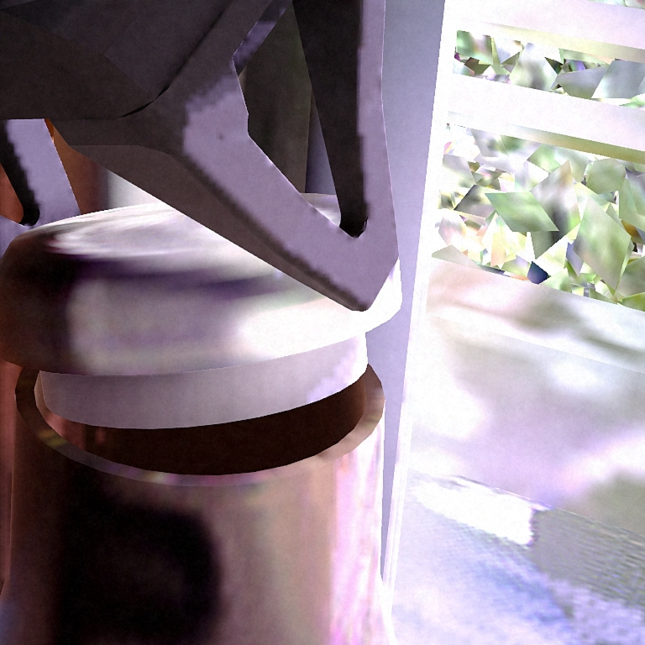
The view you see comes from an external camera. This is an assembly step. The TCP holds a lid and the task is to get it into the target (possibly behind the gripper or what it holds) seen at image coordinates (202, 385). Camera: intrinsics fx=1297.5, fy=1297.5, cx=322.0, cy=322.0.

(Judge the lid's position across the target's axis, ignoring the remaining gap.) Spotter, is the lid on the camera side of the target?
Yes
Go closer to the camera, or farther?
Farther.
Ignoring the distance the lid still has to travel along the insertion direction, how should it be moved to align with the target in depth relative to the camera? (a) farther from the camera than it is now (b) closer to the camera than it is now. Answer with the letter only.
a
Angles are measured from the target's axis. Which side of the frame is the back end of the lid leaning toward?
Left
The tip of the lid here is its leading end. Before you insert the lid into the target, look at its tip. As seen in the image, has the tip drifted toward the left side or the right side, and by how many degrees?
The right side, 8 degrees
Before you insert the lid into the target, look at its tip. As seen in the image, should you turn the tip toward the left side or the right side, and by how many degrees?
The left side, 8 degrees
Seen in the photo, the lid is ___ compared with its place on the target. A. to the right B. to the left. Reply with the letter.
A
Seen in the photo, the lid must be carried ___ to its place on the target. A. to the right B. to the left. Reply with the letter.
B
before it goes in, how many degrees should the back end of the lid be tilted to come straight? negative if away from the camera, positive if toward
+13°
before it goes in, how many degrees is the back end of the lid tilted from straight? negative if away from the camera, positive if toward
-13°
